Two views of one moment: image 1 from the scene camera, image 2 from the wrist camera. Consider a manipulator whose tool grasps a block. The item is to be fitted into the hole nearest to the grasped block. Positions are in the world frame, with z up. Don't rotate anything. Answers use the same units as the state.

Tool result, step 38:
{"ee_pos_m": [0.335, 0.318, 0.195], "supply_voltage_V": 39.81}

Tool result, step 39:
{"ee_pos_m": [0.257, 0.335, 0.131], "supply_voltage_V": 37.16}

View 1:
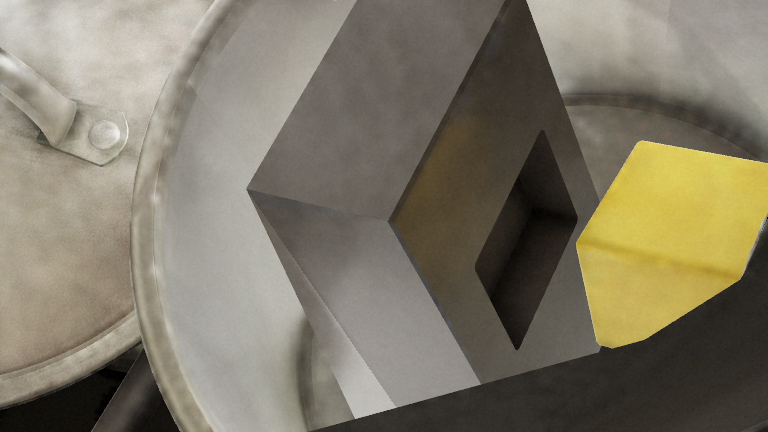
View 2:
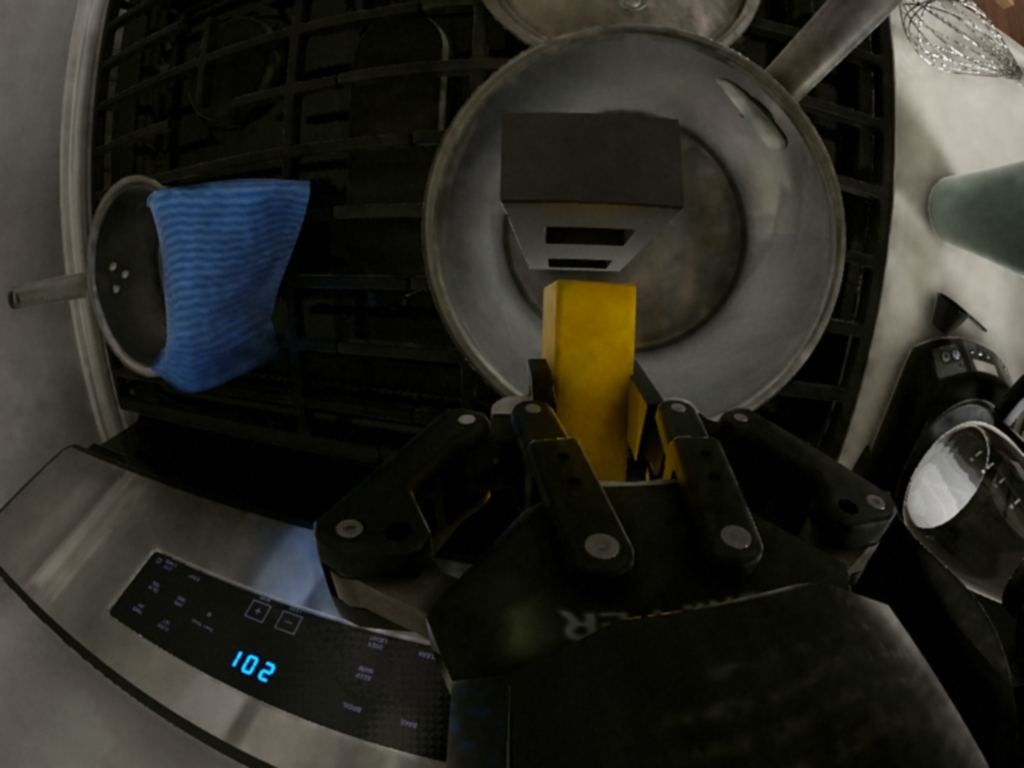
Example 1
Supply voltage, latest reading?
37.16 V
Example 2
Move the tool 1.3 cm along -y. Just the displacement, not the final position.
[0.000, -0.013, 0.000]
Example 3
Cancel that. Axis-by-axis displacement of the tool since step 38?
[-0.078, 0.017, -0.064]
